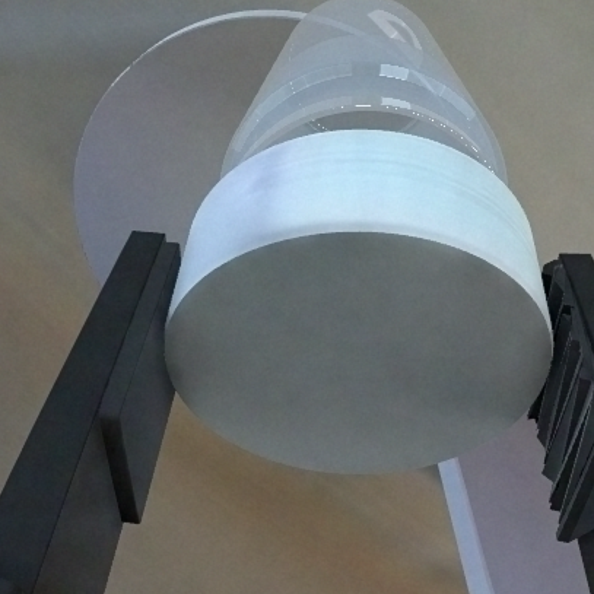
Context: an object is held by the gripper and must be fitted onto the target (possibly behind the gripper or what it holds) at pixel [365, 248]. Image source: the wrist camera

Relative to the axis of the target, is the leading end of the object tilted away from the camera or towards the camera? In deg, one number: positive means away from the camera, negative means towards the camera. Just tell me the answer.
-15
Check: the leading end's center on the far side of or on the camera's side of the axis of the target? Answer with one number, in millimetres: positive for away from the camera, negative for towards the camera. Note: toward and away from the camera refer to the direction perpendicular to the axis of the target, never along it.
0
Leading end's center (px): x=360, y=273
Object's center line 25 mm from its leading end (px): x=359, y=370
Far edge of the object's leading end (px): x=365, y=379
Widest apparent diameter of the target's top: 298 px
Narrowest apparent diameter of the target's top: 265 px
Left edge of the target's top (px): x=214, y=252
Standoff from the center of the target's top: 12 mm
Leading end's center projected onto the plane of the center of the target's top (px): x=359, y=247
